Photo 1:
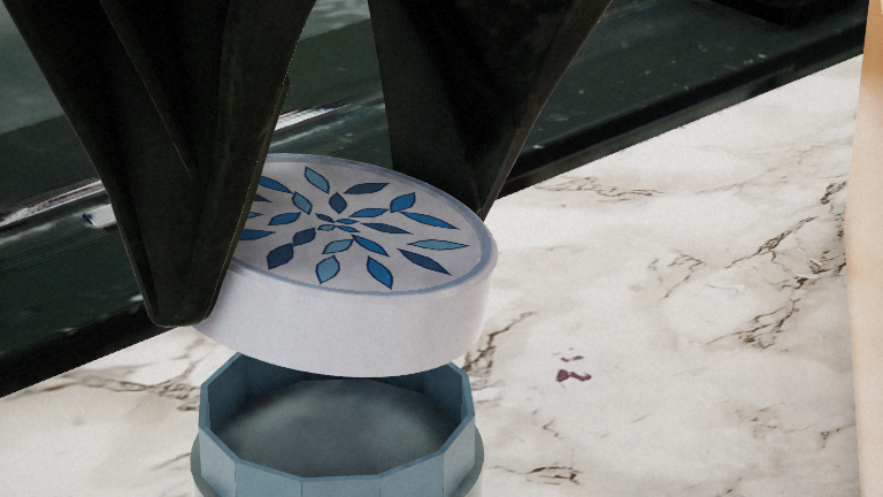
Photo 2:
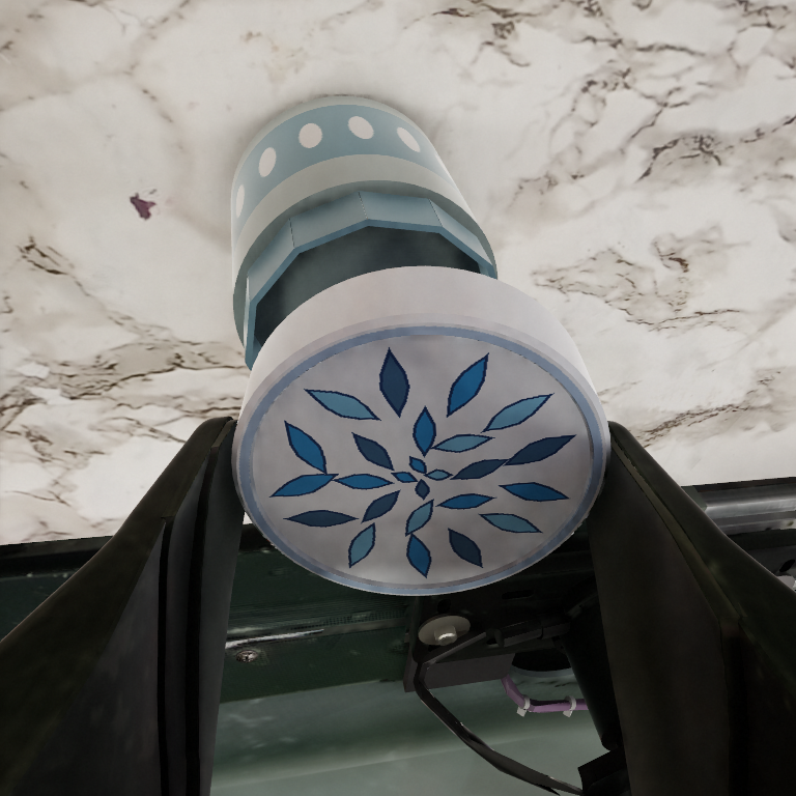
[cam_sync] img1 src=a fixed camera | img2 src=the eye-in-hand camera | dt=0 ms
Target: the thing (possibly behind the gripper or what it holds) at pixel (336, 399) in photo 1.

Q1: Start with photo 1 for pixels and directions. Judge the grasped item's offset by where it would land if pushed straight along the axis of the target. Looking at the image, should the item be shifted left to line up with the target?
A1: No
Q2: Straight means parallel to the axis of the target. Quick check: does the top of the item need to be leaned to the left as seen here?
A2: Yes.
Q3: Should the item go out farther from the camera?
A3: Yes
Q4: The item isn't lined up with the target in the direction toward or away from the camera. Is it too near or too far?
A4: Too near
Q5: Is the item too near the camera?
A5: Yes
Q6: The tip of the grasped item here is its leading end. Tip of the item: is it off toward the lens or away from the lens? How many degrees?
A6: Toward the lens, 3°
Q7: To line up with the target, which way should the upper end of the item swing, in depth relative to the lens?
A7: Toward the lens
